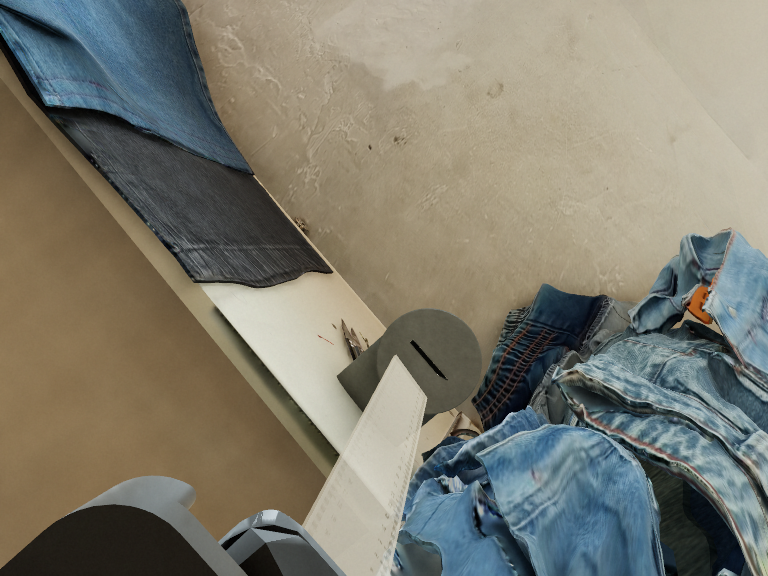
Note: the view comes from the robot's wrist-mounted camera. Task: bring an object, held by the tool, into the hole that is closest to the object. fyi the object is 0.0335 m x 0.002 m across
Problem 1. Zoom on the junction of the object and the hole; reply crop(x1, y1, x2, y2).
crop(350, 320, 470, 440)
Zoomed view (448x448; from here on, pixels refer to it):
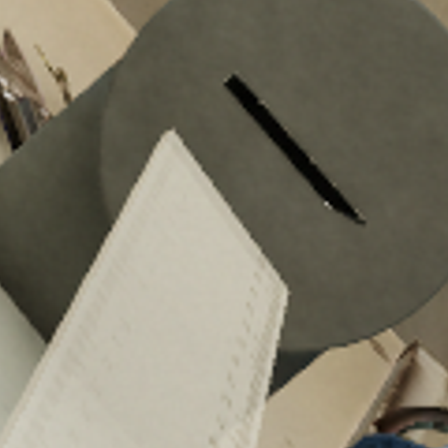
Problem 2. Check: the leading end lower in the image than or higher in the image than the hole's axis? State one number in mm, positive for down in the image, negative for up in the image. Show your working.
Leading end at (225, 212), hole at (294, 153)
Gap along the axis ≈ 15.5 mm
Pushed straight in, it lands at (226, 208)
Its miss has a component of 55.9 px down in the image
Scale that way ≈ 5.78 px/mm
Offset = 55.9 / 5.78 = 9.7 mm
Final answer: 9.7
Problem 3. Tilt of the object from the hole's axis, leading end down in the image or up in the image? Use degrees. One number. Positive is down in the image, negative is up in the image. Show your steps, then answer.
Leading end at (225, 212)
50 mm back along its center line: (200, 284)
If it were straight, that would be at (224, 228)
The difference has a component of 56.4 px down in the image
At about 6.76 px/mm, that's 56.4 / 6.76 = 8.3 mm
Its rear end leans asin(8.3 / 50) = 10° that way, so its leading end points up in the image
Final answer: -10
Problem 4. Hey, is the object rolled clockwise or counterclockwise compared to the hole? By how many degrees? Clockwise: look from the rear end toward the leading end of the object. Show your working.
Across its leading end, its midline runs from (167, 132) to (283, 293)
Matched to the hole, that would run from (160, 137) to (291, 287)
So it's rolled about 5° clockwise
Final answer: Clockwise, 5 degrees
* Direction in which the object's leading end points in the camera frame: [0.11, -0.09, 0.99]
